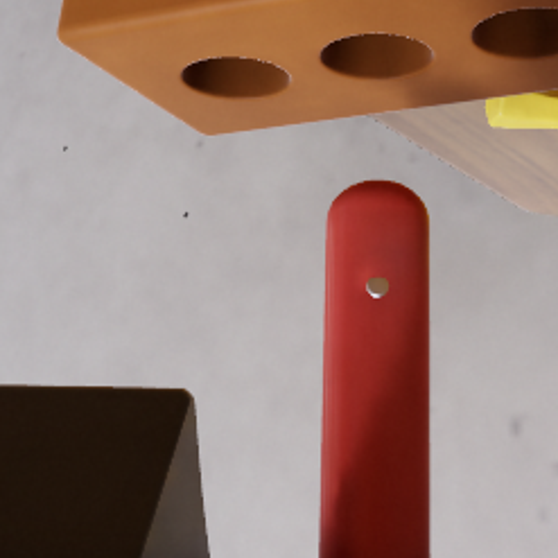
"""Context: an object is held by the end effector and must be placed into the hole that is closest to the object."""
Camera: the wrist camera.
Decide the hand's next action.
Swing the object's rear end 6 degrees away from the camera, pivoting on its leading end. Then push it straight in.
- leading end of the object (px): [378, 186]
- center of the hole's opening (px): [377, 57]
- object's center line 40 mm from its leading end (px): [375, 455]
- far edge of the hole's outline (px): [377, 79]
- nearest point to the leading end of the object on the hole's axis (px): [378, 186]
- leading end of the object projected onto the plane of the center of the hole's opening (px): [377, 57]
